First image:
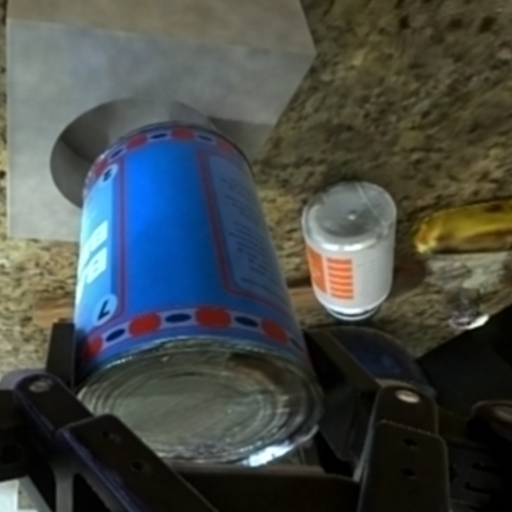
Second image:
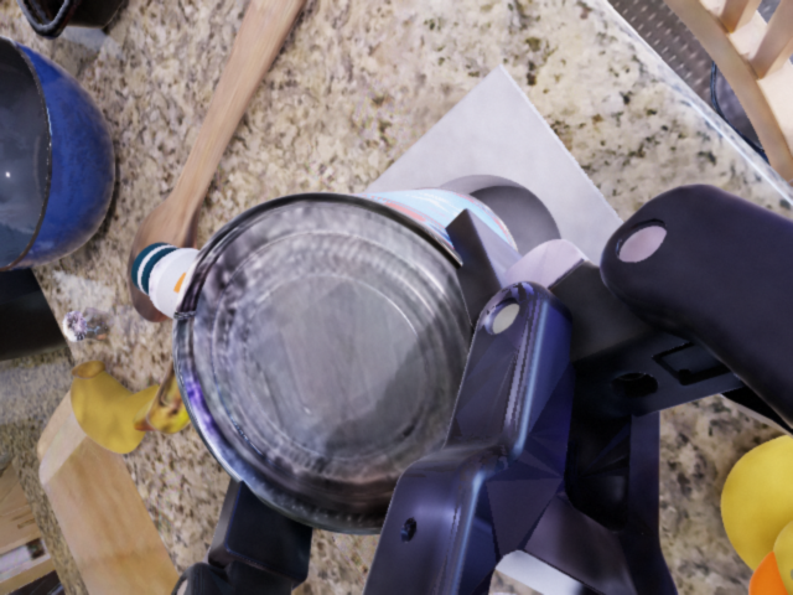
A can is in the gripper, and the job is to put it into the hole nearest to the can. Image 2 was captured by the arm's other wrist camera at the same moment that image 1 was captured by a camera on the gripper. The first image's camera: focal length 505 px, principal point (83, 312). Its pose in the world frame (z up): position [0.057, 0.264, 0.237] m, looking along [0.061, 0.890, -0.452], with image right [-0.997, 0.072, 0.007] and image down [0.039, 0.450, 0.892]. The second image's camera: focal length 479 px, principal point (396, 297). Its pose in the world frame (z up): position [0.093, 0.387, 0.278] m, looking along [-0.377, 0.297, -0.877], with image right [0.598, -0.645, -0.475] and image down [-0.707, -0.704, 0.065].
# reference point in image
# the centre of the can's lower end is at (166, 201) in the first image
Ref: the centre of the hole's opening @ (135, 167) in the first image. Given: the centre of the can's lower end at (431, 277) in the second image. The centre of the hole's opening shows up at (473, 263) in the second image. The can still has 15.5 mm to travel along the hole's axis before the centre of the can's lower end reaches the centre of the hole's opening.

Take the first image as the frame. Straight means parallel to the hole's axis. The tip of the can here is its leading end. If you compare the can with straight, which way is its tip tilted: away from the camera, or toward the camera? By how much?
Away from the camera, 15.6 degrees
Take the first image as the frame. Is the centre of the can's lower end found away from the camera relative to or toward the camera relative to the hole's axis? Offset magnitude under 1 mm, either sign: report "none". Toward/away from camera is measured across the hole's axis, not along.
Away
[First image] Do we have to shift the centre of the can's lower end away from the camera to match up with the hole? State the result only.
No
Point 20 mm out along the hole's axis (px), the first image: (137, 202)
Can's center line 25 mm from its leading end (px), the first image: (170, 237)
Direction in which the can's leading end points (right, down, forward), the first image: [0.05, -0.74, 0.67]
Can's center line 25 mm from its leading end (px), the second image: (417, 289)
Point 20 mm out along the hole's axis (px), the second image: (456, 263)
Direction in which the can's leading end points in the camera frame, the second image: [0.26, -0.23, 0.94]
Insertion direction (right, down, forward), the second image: [0.48, -0.07, 0.88]
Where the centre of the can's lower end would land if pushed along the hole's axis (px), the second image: (445, 276)
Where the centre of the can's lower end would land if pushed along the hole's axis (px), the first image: (164, 174)
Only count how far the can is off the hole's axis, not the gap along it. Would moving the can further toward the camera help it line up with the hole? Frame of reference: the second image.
Yes
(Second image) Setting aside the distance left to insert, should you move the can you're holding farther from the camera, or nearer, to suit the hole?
Nearer
